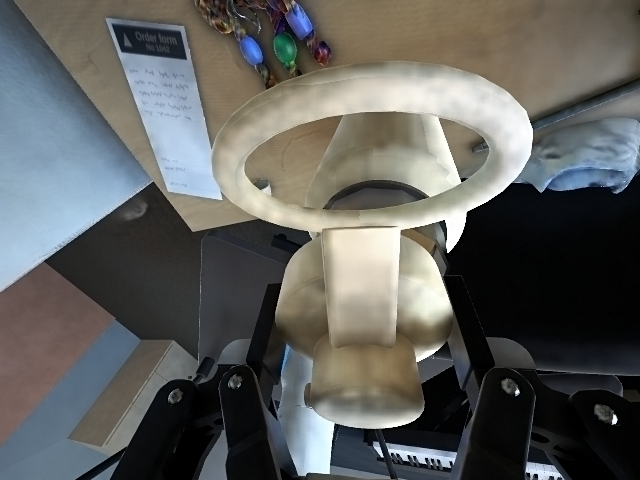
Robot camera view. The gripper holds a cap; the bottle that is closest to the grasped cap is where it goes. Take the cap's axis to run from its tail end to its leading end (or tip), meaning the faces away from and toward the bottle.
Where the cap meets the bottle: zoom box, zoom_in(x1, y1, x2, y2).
zoom_in(180, 120, 530, 470)
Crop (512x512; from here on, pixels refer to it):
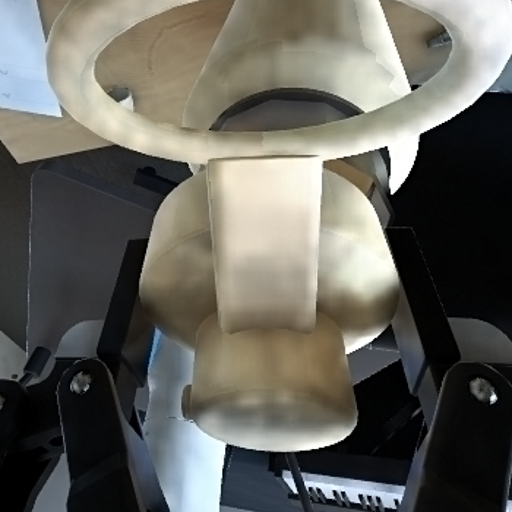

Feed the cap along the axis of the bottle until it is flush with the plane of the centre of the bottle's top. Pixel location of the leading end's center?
(264, 229)

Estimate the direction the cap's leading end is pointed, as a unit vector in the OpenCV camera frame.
[0.08, -0.64, 0.76]

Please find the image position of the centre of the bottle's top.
(286, 222)

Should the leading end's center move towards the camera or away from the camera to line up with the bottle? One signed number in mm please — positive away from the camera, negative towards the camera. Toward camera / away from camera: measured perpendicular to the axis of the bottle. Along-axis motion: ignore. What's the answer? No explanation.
-5

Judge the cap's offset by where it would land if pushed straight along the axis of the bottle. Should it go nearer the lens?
Yes

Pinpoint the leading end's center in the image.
(262, 243)

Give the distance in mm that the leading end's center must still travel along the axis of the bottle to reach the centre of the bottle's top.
6 mm

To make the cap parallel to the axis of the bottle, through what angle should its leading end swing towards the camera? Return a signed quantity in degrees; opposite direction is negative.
0.3
